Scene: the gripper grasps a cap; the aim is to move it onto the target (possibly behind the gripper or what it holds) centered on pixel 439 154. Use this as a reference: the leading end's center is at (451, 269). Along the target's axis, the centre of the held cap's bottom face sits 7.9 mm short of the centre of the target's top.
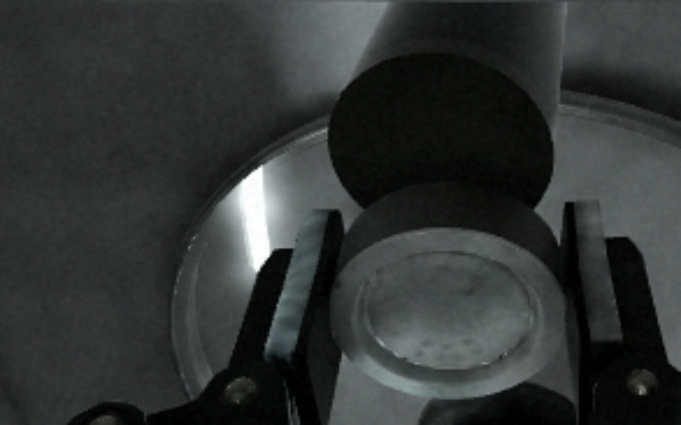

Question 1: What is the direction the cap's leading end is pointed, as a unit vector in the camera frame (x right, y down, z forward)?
[0.01, -0.57, 0.82]

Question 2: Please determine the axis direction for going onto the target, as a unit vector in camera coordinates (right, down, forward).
[0.11, -0.55, 0.83]

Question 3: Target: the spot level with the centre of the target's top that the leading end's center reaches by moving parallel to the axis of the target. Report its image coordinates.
(456, 241)

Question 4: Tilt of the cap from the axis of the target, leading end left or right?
left

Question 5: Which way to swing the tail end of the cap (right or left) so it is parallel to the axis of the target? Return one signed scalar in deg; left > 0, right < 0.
6

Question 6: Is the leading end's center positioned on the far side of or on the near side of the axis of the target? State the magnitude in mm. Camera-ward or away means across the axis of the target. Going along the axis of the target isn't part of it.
far side, 19 mm

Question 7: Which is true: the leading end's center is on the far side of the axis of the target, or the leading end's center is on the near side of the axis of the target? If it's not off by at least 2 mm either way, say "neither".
far side

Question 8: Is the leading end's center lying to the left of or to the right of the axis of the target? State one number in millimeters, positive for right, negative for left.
7

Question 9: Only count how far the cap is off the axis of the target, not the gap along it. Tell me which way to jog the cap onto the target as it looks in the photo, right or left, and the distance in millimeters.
Left, 7 millimeters
